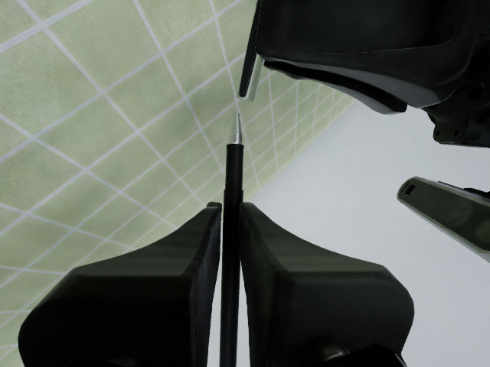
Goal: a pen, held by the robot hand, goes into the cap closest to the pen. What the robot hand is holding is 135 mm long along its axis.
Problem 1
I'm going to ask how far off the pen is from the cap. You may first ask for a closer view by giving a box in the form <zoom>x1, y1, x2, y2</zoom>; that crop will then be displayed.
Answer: <zoom>180, 70, 290, 180</zoom>
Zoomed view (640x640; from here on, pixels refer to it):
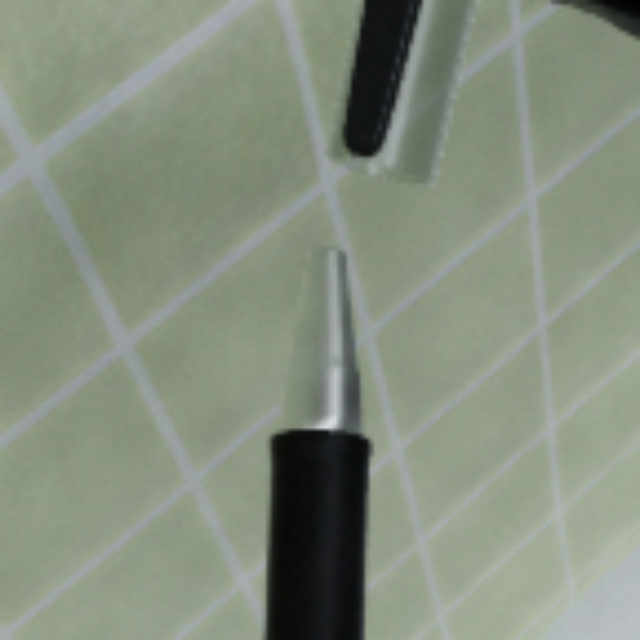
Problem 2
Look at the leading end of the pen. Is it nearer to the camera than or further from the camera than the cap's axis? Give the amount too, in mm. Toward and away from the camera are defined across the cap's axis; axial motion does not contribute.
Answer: Hard to tell from this view: somewhere between 15.0 mm nearer and 0.0 mm. I'd look again from closer, or from another side.
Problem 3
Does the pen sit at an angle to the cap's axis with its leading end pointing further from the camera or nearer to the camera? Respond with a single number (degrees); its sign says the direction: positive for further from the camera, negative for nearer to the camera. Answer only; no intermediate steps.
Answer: 16
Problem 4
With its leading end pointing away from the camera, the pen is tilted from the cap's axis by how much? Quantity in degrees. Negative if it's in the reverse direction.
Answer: 16
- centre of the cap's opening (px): (379, 171)
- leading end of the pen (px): (326, 251)
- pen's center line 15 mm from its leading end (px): (320, 434)
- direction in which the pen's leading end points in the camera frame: [0.03, -1.00, 0.01]
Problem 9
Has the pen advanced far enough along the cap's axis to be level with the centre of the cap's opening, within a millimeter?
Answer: no
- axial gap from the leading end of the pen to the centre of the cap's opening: 7.6 mm
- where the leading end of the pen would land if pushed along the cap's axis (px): (347, 155)
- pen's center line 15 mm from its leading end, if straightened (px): (287, 431)
